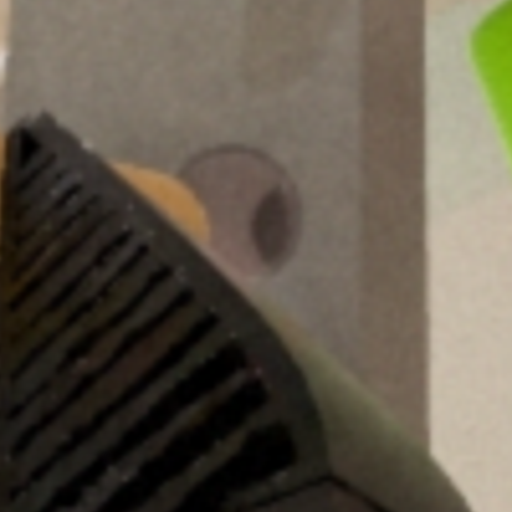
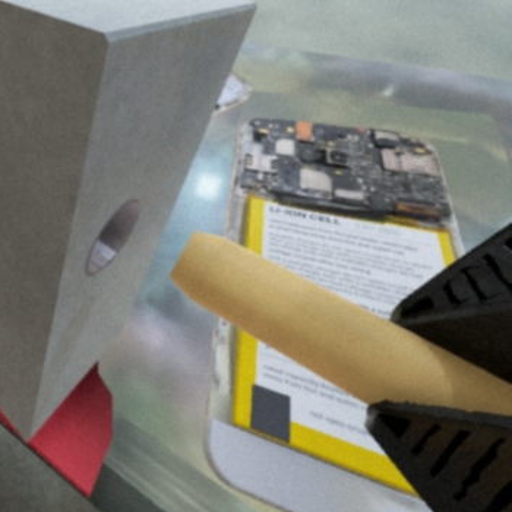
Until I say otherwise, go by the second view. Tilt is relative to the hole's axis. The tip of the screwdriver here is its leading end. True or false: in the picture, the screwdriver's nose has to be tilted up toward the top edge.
True

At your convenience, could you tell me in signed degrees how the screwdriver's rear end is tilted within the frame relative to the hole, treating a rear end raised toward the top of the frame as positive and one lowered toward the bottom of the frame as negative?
+4°

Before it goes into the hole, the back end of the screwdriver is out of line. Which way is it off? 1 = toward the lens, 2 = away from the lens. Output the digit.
2

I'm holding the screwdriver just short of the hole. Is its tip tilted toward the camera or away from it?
Toward the camera.

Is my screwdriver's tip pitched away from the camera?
No.

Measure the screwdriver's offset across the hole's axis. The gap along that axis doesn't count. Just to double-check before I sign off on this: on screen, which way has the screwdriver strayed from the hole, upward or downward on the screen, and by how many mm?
Upward, 4.7 mm

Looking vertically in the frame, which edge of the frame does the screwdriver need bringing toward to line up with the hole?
The bottom edge
